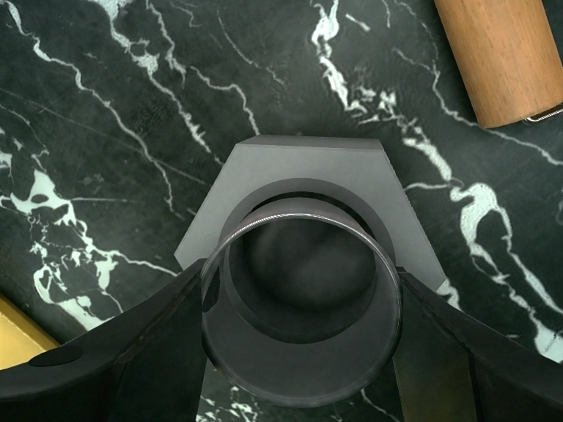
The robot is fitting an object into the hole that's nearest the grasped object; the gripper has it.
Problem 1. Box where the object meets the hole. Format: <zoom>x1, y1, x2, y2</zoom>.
<zoom>140, 120, 400, 380</zoom>
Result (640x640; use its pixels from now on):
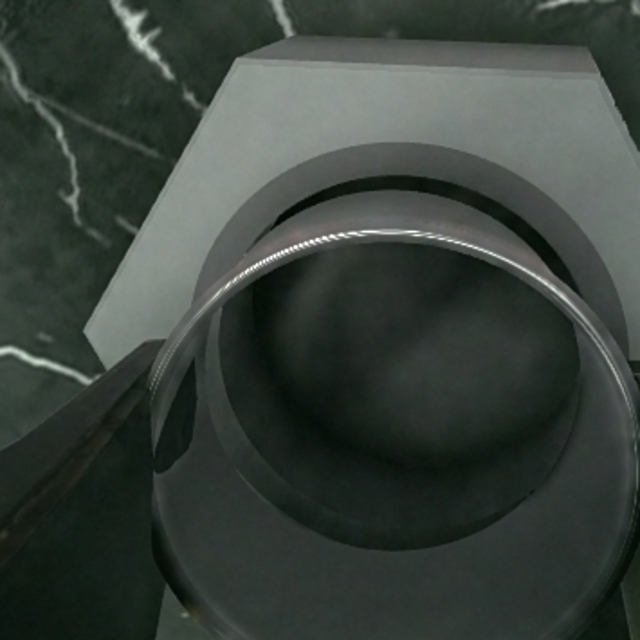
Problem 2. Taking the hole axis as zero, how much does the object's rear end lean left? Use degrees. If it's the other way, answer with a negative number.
-6
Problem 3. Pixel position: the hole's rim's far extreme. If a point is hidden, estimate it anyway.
(349, 517)
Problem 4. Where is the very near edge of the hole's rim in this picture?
(459, 185)
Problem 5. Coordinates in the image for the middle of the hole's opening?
(401, 360)
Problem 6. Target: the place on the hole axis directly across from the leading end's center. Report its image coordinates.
(394, 380)
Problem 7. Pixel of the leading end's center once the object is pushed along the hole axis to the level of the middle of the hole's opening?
(397, 357)
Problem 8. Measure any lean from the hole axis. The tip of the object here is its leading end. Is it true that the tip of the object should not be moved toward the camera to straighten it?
No
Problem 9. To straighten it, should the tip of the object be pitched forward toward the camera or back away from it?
The tip should be pitched forward toward the camera.
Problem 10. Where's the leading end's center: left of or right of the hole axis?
Left
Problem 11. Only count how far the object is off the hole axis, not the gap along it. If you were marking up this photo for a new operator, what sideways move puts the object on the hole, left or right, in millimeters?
Right, 1 mm
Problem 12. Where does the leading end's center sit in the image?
(390, 378)
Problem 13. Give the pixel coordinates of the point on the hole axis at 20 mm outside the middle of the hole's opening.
(383, 415)
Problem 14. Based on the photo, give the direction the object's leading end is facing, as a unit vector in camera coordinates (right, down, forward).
[0.05, -0.19, 0.98]
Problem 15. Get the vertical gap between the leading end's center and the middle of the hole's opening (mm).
8 mm
